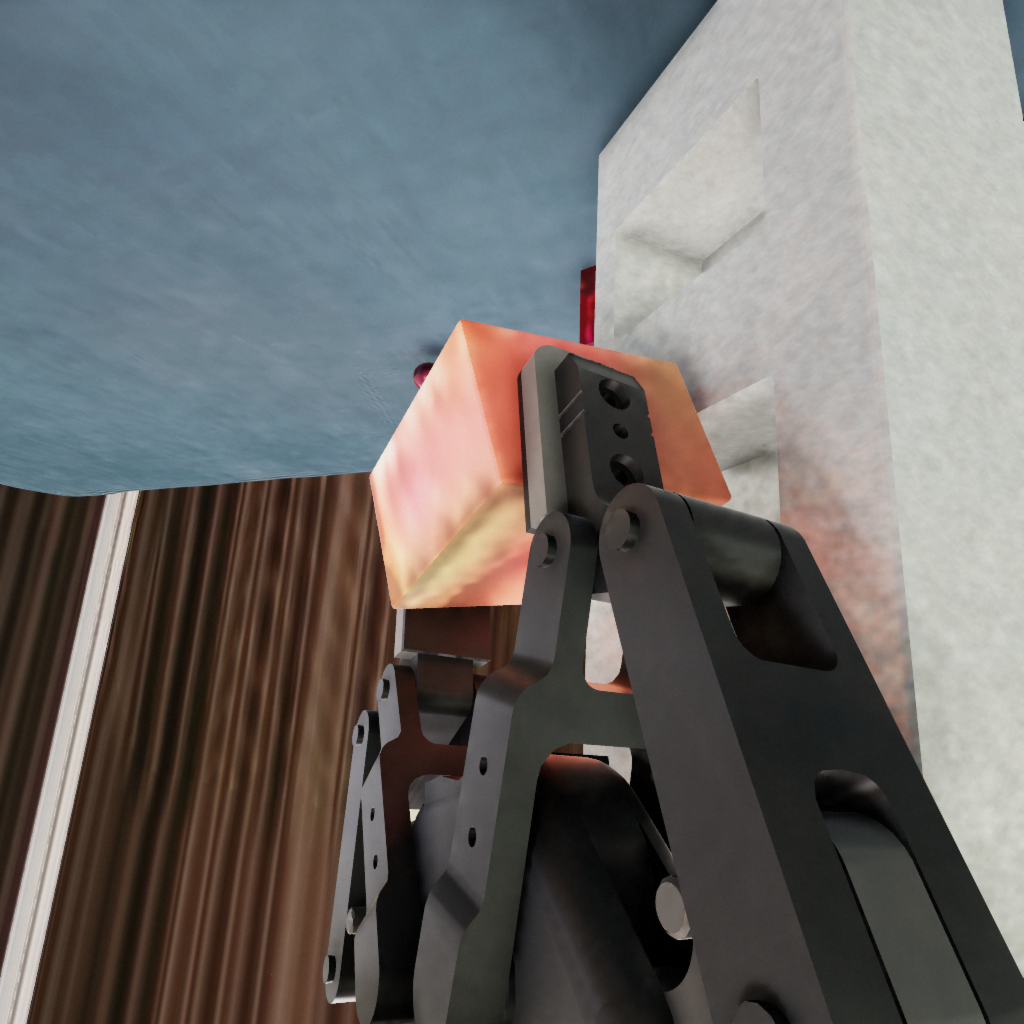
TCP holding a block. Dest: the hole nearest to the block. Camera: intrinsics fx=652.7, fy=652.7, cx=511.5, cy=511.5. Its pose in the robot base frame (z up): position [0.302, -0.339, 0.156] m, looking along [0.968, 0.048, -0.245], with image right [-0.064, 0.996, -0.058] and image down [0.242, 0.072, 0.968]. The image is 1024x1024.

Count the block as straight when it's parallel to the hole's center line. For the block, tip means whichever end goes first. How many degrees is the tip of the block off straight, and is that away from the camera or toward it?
9°, away from the camera
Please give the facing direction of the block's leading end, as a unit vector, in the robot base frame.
[0.45, 0.88, -0.16]
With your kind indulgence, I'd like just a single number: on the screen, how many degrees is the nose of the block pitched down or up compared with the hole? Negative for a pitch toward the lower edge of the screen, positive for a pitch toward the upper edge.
+6°
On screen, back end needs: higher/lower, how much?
Higher, 6°
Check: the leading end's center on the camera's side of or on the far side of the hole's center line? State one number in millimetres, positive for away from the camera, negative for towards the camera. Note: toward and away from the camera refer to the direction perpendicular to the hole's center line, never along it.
13
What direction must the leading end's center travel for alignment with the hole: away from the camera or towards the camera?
towards
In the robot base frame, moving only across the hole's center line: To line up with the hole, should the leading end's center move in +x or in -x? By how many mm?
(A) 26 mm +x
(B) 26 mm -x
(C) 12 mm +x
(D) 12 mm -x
D
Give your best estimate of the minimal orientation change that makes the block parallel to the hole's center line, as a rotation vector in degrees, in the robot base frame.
[9, -3, 7]
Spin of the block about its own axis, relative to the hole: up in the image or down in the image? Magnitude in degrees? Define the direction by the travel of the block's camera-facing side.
up, 17°
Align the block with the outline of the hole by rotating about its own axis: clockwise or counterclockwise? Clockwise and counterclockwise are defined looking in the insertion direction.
clockwise
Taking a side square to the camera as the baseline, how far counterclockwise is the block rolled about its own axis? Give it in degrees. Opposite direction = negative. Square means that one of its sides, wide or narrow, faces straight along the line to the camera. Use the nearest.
32
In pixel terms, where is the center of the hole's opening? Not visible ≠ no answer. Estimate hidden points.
(679, 500)
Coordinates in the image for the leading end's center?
(628, 492)
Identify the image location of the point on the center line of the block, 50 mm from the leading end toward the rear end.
(449, 484)
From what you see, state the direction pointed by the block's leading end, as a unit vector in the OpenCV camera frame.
[0.85, 0.02, 0.52]
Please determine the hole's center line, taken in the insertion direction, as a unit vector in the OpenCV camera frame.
[0.91, 0.15, 0.39]
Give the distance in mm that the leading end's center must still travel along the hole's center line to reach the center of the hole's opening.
6 mm
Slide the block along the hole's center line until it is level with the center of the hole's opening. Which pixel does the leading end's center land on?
(648, 496)
